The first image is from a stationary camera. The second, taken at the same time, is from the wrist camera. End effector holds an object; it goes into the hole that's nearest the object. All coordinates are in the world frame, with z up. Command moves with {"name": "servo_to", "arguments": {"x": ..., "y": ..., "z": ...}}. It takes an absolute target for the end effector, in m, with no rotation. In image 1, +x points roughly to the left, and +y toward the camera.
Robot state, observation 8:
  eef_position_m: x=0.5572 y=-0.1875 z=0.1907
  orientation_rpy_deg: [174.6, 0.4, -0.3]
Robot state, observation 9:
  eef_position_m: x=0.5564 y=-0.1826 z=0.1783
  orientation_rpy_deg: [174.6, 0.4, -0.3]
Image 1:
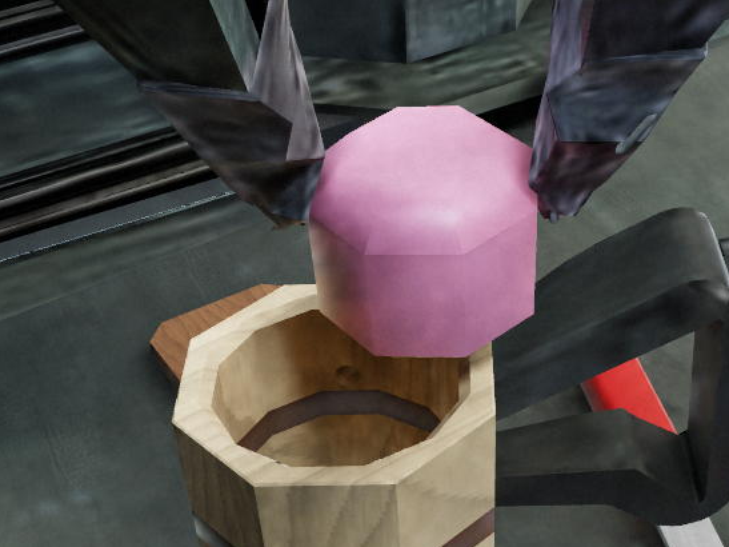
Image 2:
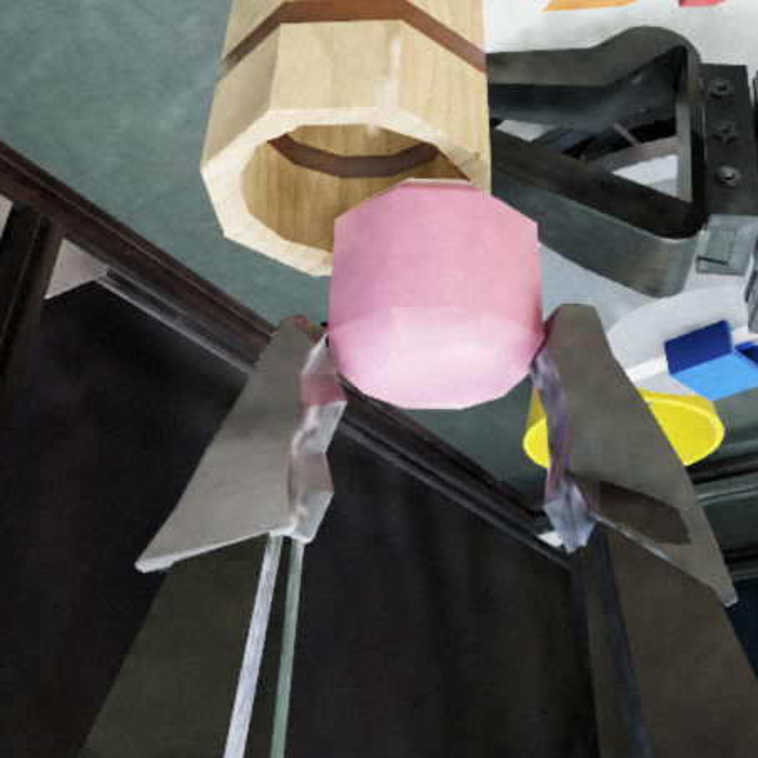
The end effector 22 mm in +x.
{"name": "servo_to", "arguments": {"x": 0.5784, "y": -0.1826, "z": 0.1783}}
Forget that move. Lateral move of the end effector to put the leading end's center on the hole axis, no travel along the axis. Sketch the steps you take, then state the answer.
Now at x=0.5564 y=-0.1826 z=0.1783
Move by x=0.0127 y=0.0061 z=0.0000
x: 0.5564 + 0.0127 = 0.5691
y: -0.1826 + 0.0061 = -0.1765
z: 0.1783 + 0.0000 = 0.1783
=> {"name": "servo_to", "arguments": {"x": 0.5691, "y": -0.1765, "z": 0.1783}}
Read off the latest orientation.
[174.6, 0.4, -0.3]
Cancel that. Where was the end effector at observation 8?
x=0.5572 y=-0.1875 z=0.1907
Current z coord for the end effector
0.1783 m
